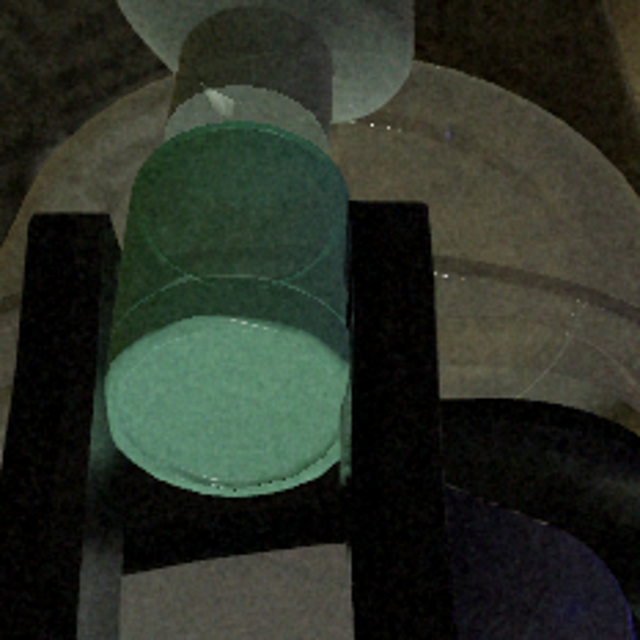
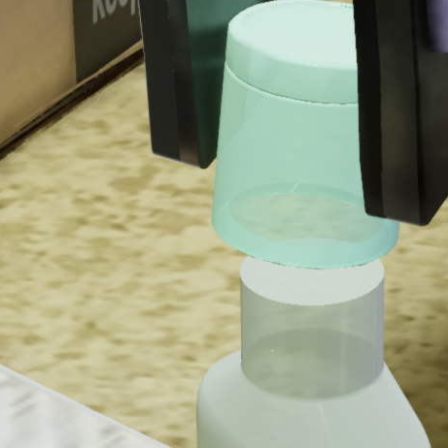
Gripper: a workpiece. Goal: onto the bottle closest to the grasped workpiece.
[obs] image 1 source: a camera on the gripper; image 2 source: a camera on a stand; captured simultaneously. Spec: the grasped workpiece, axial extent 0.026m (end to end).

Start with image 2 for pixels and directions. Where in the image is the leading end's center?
[304, 229]
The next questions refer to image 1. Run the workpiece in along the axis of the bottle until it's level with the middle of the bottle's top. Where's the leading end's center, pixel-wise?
[246, 160]
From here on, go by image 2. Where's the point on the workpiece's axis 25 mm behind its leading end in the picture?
[324, 34]
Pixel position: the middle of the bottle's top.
[312, 270]
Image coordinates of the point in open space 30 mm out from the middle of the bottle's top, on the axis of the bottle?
[310, 43]
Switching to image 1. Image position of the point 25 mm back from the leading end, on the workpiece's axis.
[232, 408]
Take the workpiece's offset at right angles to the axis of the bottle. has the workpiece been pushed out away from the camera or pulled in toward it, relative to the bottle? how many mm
pushed out away from the camera, 1.8 mm
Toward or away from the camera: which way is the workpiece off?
Away from the camera
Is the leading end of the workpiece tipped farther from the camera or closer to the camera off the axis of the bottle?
Farther
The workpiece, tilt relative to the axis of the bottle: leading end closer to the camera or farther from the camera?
Farther
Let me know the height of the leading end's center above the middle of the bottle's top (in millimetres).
6.4 mm
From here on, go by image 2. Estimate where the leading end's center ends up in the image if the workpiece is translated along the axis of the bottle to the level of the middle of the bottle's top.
[305, 276]
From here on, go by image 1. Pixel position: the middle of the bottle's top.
[245, 148]
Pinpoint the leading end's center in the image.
[240, 205]
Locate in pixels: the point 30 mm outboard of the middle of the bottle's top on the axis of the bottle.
[214, 396]
